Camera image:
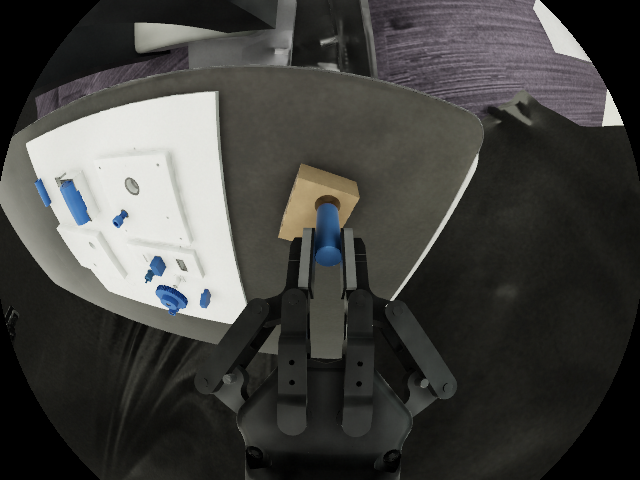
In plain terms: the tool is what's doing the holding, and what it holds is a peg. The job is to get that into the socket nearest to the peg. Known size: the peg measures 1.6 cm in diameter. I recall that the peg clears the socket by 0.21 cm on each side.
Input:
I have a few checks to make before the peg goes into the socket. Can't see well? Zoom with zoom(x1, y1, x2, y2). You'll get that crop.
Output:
zoom(270, 170, 390, 290)
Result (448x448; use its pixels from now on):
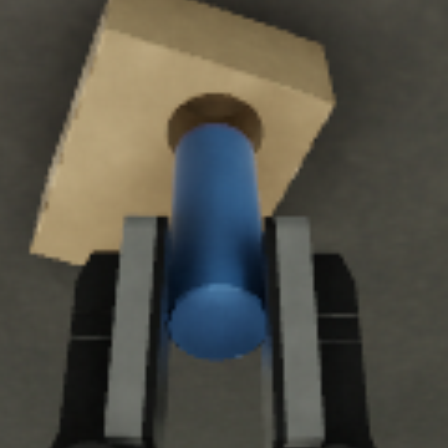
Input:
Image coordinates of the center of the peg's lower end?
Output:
(214, 156)
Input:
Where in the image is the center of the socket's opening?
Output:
(214, 133)
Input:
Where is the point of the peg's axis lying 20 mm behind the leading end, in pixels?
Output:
(215, 213)
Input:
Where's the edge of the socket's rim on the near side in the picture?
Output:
(214, 93)
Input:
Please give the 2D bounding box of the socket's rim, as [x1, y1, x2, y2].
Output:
[166, 93, 263, 171]
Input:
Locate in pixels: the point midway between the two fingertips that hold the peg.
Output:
(216, 282)
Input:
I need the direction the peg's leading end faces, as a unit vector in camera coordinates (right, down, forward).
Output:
[0.02, -0.62, 0.78]
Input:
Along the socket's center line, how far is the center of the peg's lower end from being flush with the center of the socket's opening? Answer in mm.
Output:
7.6 mm
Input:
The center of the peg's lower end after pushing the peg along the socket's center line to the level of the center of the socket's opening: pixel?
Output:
(214, 134)
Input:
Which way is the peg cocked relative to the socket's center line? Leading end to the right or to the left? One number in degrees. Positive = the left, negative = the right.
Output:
0
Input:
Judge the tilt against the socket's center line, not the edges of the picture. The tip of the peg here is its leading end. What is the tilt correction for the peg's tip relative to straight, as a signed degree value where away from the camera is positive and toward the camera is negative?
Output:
-6°
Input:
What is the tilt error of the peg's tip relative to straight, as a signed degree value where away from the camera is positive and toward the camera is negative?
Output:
+6°
